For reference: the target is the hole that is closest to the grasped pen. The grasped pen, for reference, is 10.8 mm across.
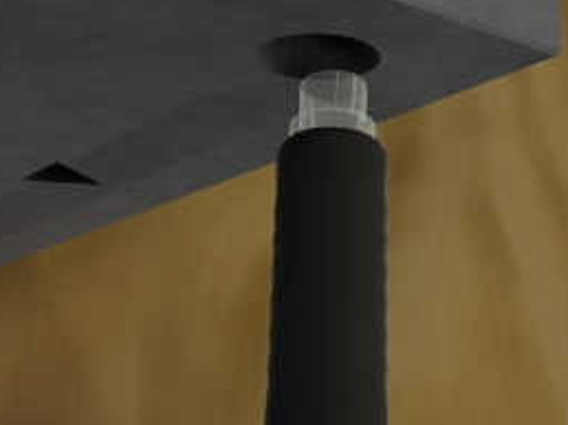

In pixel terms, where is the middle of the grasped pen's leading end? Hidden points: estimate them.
[333, 86]
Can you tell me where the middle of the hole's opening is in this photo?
[317, 57]
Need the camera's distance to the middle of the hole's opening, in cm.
13.8 cm
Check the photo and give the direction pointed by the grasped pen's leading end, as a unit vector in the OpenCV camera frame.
[0.04, -0.88, 0.47]
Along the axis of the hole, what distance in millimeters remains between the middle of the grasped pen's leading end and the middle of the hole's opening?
2.9 mm
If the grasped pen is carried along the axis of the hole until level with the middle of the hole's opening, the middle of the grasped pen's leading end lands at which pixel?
[333, 59]
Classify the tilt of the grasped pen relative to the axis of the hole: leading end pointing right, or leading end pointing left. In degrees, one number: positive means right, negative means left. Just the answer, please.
0.1
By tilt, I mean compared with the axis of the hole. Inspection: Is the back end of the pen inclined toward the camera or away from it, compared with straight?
The back end is inclined 8.2° toward the camera.
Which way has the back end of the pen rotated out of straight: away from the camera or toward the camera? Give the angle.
Toward the camera, 8.2°
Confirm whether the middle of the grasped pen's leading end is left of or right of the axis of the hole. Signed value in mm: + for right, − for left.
1.7
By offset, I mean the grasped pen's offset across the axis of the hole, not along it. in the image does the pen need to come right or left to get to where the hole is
left
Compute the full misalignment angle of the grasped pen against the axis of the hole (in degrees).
8.2°
